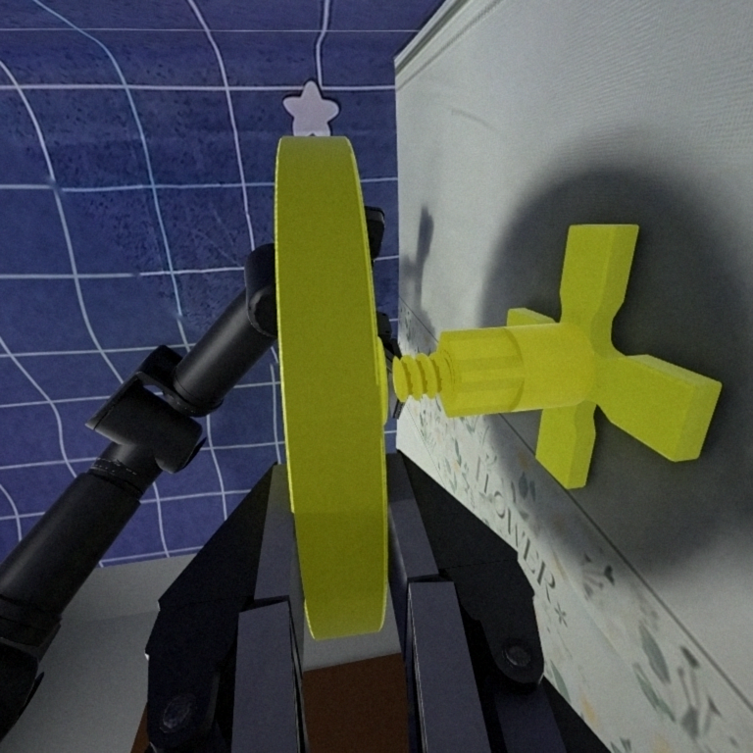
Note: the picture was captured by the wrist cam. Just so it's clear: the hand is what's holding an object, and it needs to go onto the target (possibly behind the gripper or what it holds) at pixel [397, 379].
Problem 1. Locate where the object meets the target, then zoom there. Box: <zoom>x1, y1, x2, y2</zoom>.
<zoom>260, 280, 420, 440</zoom>
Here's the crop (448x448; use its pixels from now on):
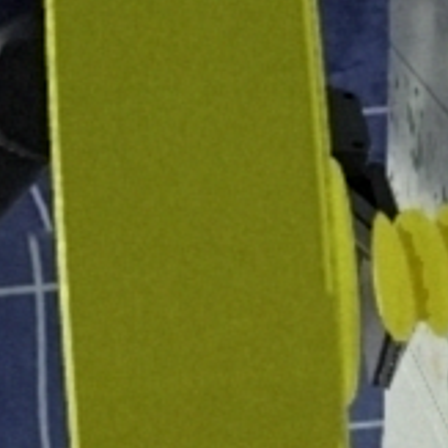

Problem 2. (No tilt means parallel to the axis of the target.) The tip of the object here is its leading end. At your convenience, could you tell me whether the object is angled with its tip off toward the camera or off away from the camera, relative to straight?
Toward

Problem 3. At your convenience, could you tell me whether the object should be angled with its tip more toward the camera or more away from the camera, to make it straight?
Away

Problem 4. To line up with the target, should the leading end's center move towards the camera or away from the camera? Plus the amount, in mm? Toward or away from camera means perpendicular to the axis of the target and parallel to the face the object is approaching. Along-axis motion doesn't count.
Hard to tell from this view: somewhere between 9.0 mm towards and 1.0 mm away. I'd look again from closer, or from another side.

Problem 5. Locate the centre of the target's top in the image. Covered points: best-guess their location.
(385, 276)

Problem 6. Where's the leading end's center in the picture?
(339, 281)

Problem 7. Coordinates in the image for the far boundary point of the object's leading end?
(325, 282)

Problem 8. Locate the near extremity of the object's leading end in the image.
(358, 279)

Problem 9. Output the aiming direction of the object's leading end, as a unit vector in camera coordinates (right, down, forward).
[0.99, -0.07, 0.12]

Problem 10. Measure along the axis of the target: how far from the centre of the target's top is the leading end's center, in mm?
7.1 mm

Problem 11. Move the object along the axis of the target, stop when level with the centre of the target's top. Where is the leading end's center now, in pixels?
(381, 277)

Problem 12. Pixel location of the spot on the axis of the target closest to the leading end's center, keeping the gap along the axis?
(342, 280)
